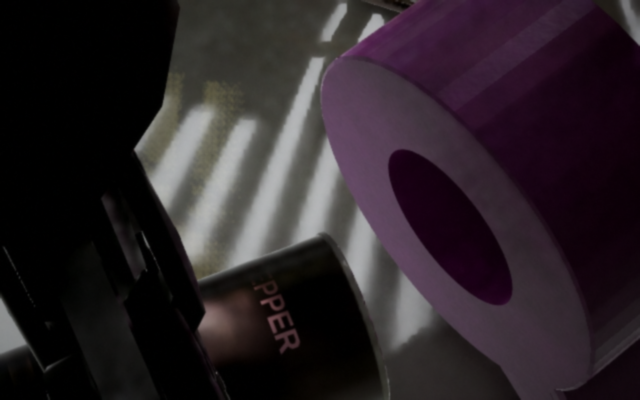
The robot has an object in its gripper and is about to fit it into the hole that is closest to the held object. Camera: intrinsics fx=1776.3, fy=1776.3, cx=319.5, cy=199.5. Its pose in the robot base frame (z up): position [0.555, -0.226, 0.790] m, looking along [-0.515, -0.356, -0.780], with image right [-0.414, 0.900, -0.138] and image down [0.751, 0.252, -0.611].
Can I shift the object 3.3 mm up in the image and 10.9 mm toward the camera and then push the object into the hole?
No. Swing the object's tail end 17 deg down in the image and 7 deg toward the camera, pivoting on its leading end. Then make that move, and push it straight in.

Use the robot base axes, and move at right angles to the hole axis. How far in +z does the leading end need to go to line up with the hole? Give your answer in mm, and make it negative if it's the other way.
11.0

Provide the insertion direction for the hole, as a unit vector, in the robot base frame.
[-0.90, 0.44, 0.00]

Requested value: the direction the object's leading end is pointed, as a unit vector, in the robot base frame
[-0.72, 0.69, -0.05]
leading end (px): (355, 317)
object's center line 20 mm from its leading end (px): (276, 347)
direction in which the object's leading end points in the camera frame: [0.93, -0.33, 0.17]
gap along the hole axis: 28.4 mm
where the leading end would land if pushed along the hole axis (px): (444, 248)
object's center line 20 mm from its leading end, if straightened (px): (289, 368)
